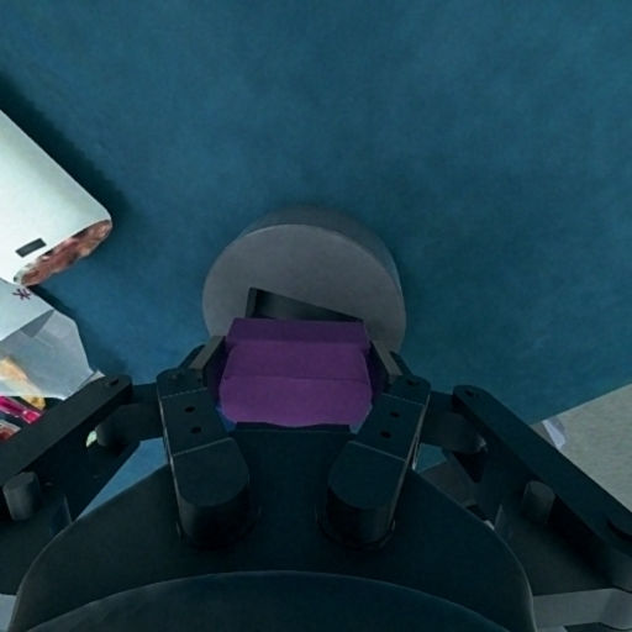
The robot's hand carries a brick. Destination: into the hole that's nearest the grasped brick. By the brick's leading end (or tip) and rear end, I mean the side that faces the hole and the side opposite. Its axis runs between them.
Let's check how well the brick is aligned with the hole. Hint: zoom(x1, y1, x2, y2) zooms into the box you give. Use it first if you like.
zoom(190, 220, 400, 430)
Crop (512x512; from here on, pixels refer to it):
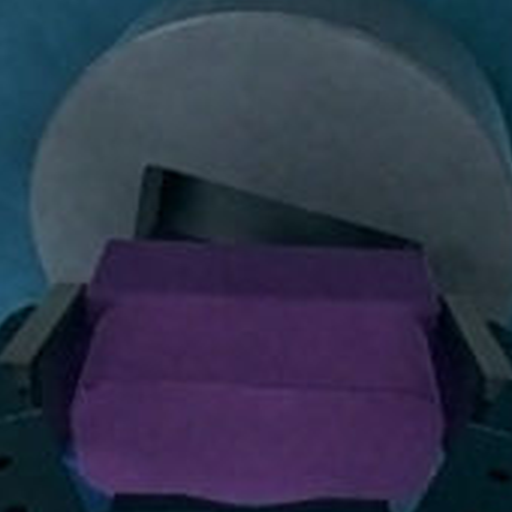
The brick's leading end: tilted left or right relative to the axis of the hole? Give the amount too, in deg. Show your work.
Leading end at (264, 307)
30 mm back along its center line: (259, 411)
If it were straight, that would be at (235, 410)
The difference has a component of 23.7 px right
At about 5.56 px/mm, that's 23.7 / 5.56 = 4.3 mm
Its rear end leans asin(4.3 / 30) = 8° that way, so its leading end points left
=> 8° left
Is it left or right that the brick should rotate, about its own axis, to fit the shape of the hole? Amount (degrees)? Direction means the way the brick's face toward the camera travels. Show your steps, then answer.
Across its leading end, its midline runs from (108, 301) to (416, 312)
Matched to the hole, that would run from (109, 277) to (410, 335)
So it's rolled about 11° left
=> 11° right
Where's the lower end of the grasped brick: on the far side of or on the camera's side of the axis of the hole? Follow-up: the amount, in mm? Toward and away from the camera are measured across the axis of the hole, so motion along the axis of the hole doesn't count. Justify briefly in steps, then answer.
Leading end at (264, 307), hole at (270, 259)
Gap along the axis ≈ 20.9 mm
Pushed straight in, it lands at (279, 252)
Its miss has a component of 9.7 px towards the camera
Scale that way ≈ 3.44 px/mm
Offset = 9.7 / 3.44 = 2.8 mm
=> 2.8 mm to the camera's side
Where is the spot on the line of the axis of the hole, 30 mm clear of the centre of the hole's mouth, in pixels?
(245, 343)
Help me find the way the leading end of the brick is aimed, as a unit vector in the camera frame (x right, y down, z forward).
[-0.02, -0.55, 0.84]
